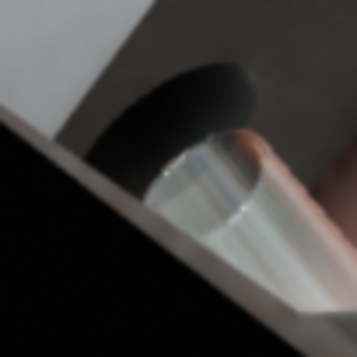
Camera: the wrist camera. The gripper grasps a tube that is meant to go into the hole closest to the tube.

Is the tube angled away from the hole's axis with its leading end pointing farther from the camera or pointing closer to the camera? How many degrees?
9° farther
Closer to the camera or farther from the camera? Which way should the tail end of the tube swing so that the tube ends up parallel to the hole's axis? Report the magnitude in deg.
9° farther
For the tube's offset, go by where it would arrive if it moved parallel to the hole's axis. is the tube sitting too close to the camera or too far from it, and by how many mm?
too far from the camera, 5.5 mm
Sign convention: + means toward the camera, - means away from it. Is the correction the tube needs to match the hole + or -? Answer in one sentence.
The correction is +.
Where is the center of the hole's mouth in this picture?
x=168, y=143
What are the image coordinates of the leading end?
x=204, y=187
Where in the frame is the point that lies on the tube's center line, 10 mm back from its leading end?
x=274, y=279
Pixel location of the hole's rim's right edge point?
x=253, y=76
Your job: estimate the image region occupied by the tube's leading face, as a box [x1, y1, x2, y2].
[138, 128, 267, 244]
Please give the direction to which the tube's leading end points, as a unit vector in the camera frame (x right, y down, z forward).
[-0.53, -0.51, 0.67]
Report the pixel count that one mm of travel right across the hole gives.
13.3
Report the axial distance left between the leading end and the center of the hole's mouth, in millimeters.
2.2
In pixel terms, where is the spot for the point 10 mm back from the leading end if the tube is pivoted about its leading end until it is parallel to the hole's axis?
x=278, y=286
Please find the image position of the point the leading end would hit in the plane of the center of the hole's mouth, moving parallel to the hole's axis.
x=189, y=168
